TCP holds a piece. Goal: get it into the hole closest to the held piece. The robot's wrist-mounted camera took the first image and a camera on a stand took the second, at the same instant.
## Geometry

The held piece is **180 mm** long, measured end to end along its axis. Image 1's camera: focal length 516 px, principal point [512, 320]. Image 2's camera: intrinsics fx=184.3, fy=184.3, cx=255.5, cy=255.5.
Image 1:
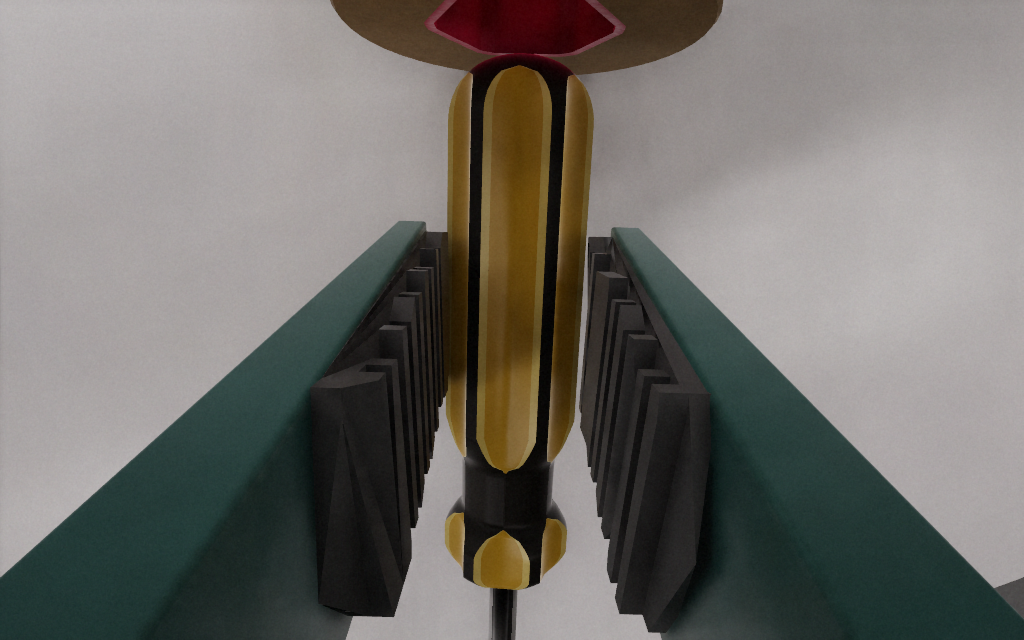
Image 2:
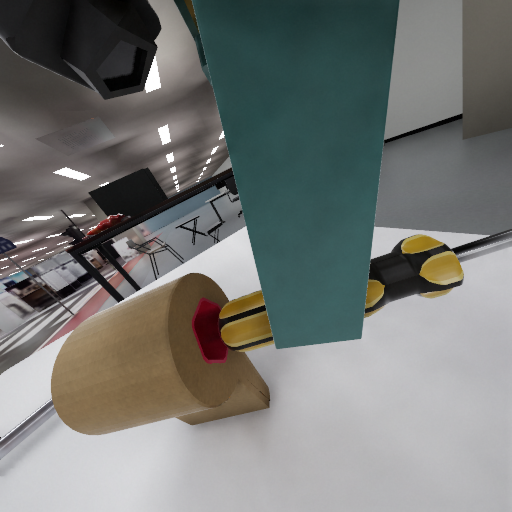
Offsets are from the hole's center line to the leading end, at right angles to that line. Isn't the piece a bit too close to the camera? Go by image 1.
No
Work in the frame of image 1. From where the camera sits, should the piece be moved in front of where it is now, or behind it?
in front
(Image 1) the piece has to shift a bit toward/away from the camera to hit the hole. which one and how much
toward, 2 mm
